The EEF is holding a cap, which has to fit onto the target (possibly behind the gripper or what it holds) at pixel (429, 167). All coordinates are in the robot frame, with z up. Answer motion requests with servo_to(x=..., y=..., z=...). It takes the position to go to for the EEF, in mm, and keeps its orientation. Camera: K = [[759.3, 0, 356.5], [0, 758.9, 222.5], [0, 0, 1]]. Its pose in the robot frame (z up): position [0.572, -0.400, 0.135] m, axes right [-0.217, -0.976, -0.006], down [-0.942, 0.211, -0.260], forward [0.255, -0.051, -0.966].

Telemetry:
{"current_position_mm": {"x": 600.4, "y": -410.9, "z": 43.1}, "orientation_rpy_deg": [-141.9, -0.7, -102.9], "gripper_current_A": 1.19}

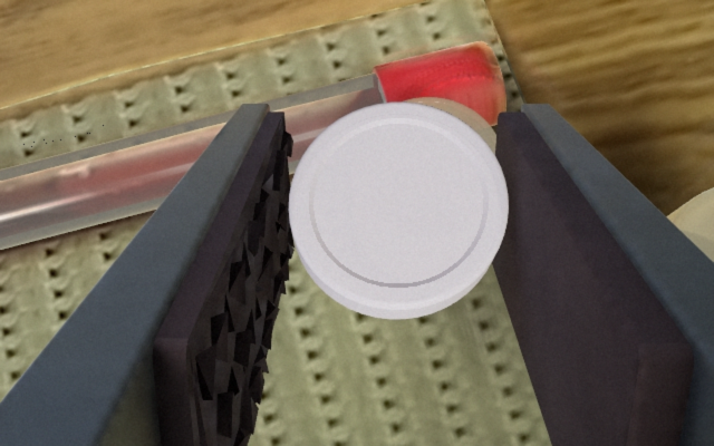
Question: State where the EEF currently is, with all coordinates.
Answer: {"x": 600.4, "y": -410.9, "z": 43.1}
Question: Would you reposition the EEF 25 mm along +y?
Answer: servo_to(x=600.4, y=-385.9, z=43.1)
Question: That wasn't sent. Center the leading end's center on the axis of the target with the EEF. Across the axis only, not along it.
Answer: servo_to(x=610.6, y=-418.7, z=43.1)
